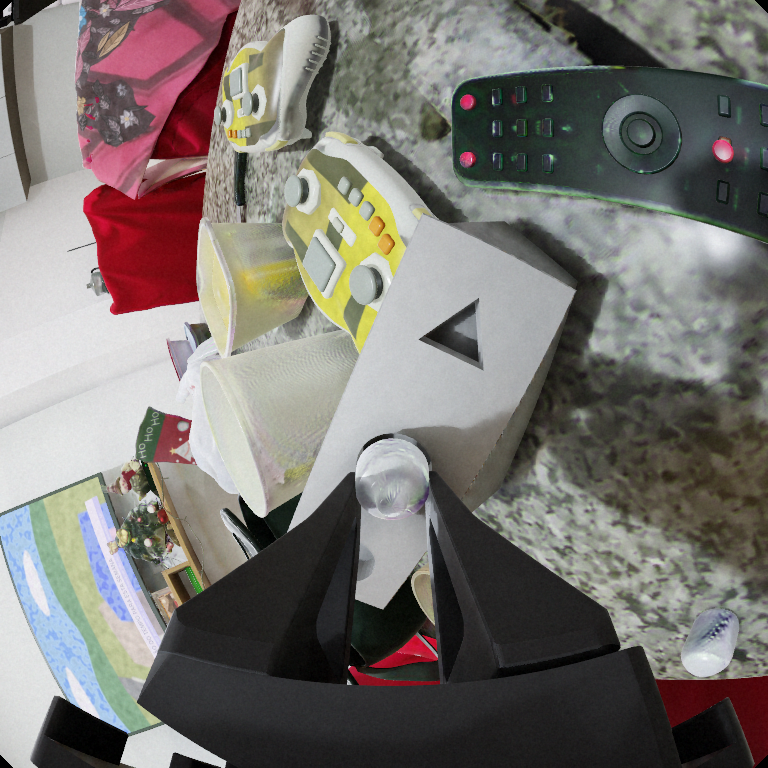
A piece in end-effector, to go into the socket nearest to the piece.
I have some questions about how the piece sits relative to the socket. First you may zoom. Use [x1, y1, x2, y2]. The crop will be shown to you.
[310, 390, 460, 540]
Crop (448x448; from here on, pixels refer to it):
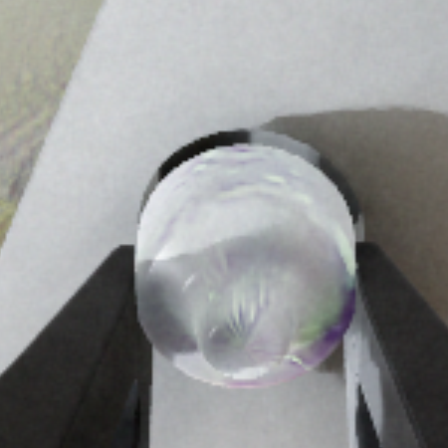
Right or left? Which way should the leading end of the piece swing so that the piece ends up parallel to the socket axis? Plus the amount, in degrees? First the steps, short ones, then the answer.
Leading end at (246, 237)
20 mm back along its center line: (244, 342)
If it were straight, that would be at (222, 341)
The difference has a component of 21.6 px right
At about 11.04 px/mm, that's 21.6 / 11.04 = 2.0 mm
Its back end leans asin(2.0 / 20) = 6° that way, so its leading end points left
Final answer: Right, 6°
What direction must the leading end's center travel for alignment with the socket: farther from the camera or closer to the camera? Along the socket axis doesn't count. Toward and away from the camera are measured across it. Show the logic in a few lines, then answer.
Leading end at (246, 237), socket at (250, 233)
Gap along the axis ≈ 6.0 mm
Pushed straight in, it lands at (252, 212)
Its miss has a component of 21.1 px closer to the camera
Scale that way ≈ 7.79 px/mm
Offset = 21.1 / 7.79 = 2.7 mm
Final answer: Farther
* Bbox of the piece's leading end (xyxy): [140, 141, 352, 326]
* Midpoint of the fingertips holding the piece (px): (247, 287)
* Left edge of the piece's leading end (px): (140, 218)
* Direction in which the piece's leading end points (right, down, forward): [0.03, -0.26, 0.96]
